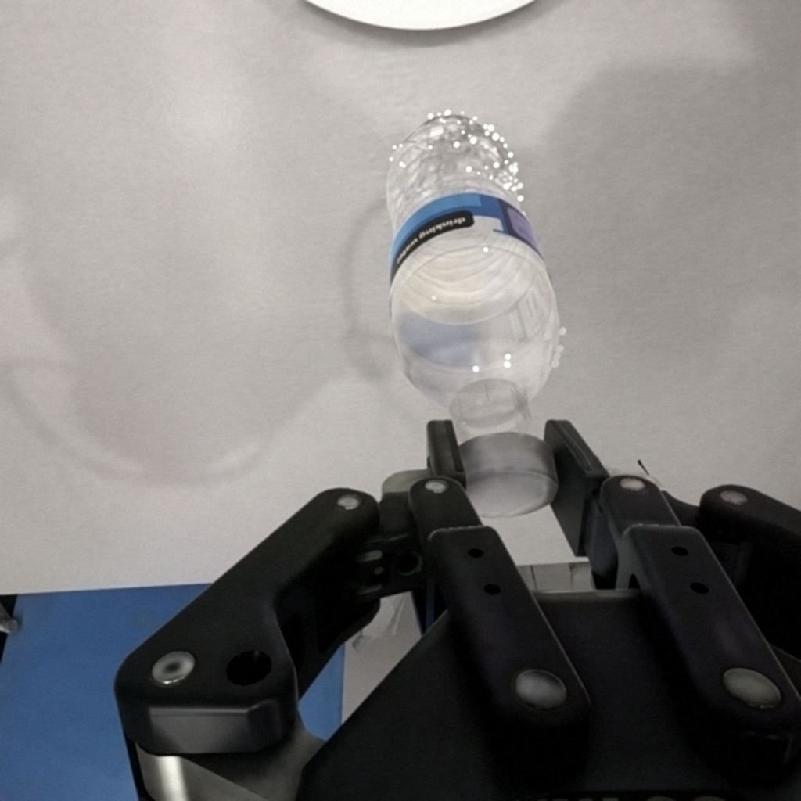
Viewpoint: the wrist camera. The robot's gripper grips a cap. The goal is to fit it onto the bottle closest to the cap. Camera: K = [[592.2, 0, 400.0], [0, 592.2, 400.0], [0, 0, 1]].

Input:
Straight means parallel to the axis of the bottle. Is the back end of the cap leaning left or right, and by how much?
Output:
Left, 2°
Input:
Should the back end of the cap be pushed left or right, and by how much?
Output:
Right, 2°
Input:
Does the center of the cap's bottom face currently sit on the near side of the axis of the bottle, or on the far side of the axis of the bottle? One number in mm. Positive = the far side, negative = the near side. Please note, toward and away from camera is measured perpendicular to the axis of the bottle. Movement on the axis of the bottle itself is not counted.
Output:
-4.5
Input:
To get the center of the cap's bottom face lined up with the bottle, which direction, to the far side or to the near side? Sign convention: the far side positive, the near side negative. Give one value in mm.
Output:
4.5
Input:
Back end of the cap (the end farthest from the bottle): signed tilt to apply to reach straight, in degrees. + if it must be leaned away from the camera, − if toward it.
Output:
-11°
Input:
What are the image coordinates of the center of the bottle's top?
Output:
x=492, y=428
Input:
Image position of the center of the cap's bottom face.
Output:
x=499, y=458
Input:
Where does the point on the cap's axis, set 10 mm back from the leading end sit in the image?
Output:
x=503, y=490
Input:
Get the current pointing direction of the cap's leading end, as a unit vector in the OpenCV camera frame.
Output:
[-0.02, -0.81, 0.58]
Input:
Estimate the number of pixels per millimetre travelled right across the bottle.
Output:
3.3
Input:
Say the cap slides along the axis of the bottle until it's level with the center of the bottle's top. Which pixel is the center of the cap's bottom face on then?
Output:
x=491, y=417
